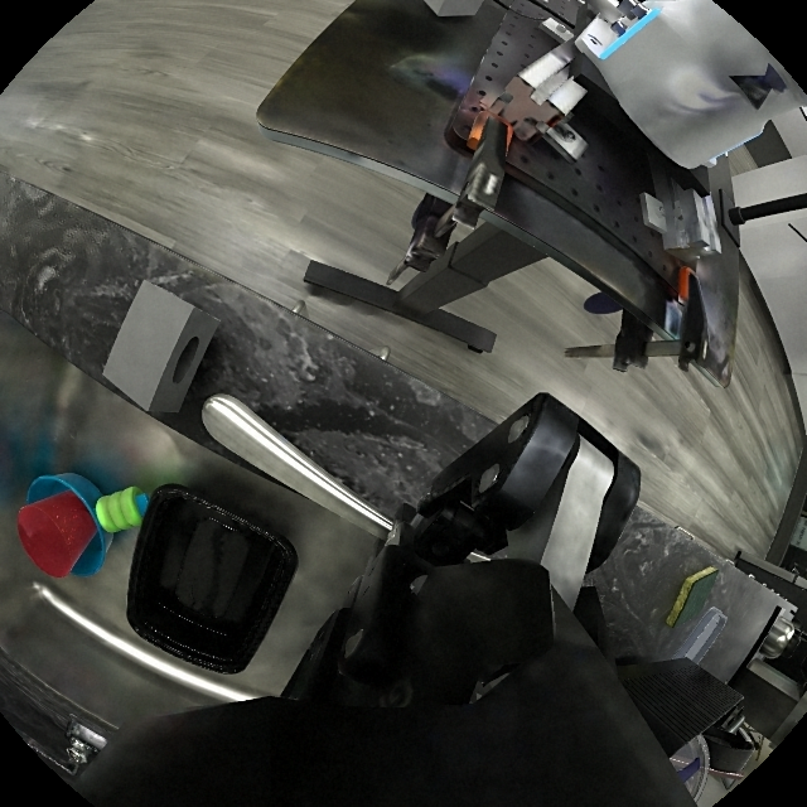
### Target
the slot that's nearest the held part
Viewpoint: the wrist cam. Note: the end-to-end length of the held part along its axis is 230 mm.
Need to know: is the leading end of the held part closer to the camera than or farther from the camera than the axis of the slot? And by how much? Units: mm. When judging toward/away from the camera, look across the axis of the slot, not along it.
11 mm farther
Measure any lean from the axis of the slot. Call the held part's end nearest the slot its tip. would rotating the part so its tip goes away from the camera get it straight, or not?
yes
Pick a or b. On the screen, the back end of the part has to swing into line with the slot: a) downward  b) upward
b
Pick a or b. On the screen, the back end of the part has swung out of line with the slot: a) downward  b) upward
a
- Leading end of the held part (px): [205, 402]
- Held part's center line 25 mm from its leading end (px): [247, 435]
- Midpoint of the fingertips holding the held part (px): [409, 535]
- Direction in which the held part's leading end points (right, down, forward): [-0.83, -0.55, -0.06]
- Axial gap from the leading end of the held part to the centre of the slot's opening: 13 mm
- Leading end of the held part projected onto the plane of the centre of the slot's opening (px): [185, 389]
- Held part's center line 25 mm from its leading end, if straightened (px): [248, 430]
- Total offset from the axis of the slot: 16 mm
